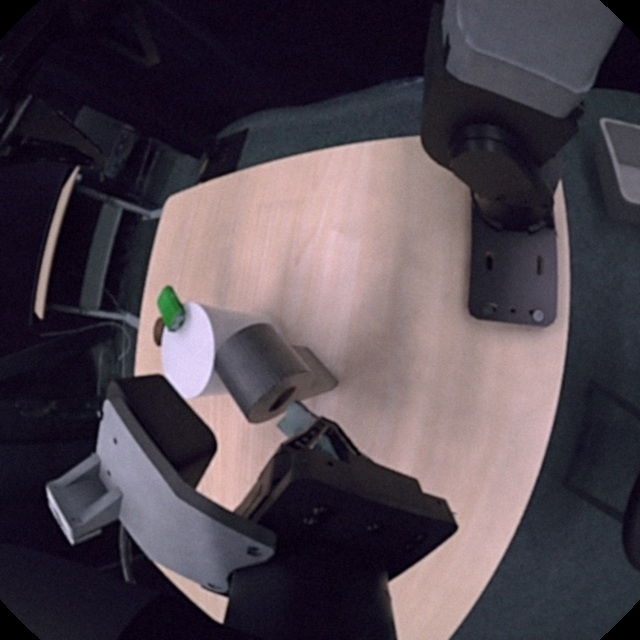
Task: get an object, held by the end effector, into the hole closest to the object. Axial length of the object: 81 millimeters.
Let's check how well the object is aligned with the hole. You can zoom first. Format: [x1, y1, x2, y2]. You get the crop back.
[220, 380, 350, 510]
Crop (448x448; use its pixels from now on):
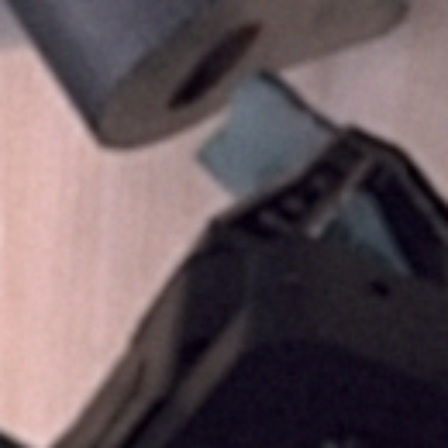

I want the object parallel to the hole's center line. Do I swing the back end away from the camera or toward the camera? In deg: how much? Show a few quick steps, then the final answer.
If it were straight, the object would be seen about 74° from end-on
It's seen about 73° from end-on
Its back end leans 74 - 73 = 1° toward the camera, so its leading end points away from the camera
So: Away, 1°

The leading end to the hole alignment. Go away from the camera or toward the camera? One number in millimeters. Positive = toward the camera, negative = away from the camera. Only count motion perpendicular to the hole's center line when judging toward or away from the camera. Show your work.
Leading end at [230, 114], hole at [214, 67]
Gap along the axis ≈ 9.7 mm
Pushed straight in, it lands at [202, 76]
Its miss has a component of 0.1 px away from the camera
Scale that way ≈ 1.63 px/mm
Offset = 0.1 / 1.63 = 0.1 mm
So: 0.1

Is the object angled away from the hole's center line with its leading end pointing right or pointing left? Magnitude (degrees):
Left, 10°

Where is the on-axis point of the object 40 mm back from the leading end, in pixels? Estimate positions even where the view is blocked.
[385, 249]

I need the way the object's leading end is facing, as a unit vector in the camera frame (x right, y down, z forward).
[-0.74, -0.54, 0.40]

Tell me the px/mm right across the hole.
5.0

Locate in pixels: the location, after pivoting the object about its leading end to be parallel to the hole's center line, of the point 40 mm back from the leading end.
[359, 274]

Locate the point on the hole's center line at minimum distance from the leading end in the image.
[243, 104]
